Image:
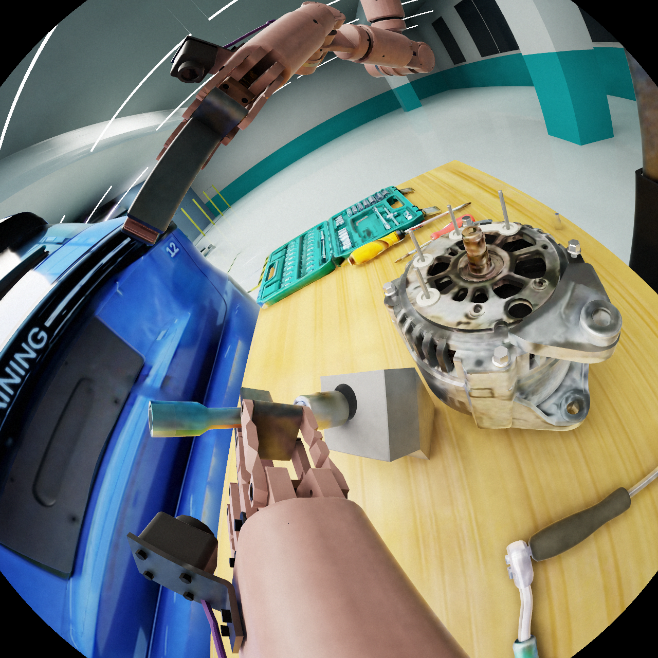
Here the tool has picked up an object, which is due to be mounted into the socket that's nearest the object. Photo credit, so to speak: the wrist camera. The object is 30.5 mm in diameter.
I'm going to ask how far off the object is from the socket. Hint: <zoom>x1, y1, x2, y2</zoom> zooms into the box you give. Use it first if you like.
<zoom>200, 300, 410, 510</zoom>
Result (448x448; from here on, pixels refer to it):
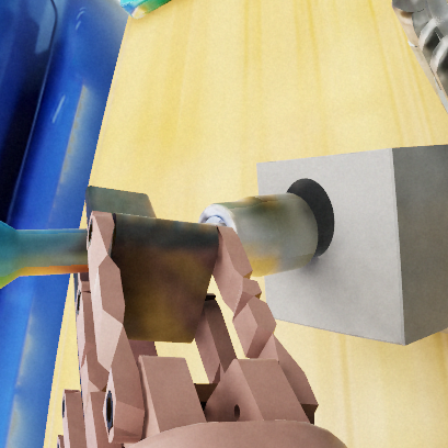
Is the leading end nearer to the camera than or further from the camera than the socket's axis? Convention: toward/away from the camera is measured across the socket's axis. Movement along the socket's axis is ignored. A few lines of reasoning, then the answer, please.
Leading end at (291, 231), socket at (306, 218)
Gap along the axis ≈ 3.7 mm
Pushed straight in, it lands at (298, 230)
Its miss has a component of 10.0 px further from the camera
Scale that way ≈ 1.62 px/mm
Offset = 10.0 / 1.62 = 6.2 mm
Answer: further
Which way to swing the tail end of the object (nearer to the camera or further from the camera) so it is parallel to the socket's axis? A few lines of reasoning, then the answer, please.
Leading end at (291, 231)
50 mm back along its center line: (183, 245)
If it were straight, that would be at (178, 245)
The difference has a component of 4.4 px nearer to the camera
At about 1.35 px/mm, that's 4.4 / 1.35 = 3.3 mm
Its tail end leans asin(3.3 / 50) = 4° that way, so its leading end points further from the camera
Answer: further
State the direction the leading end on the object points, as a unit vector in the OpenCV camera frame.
[0.75, 0.08, 0.65]
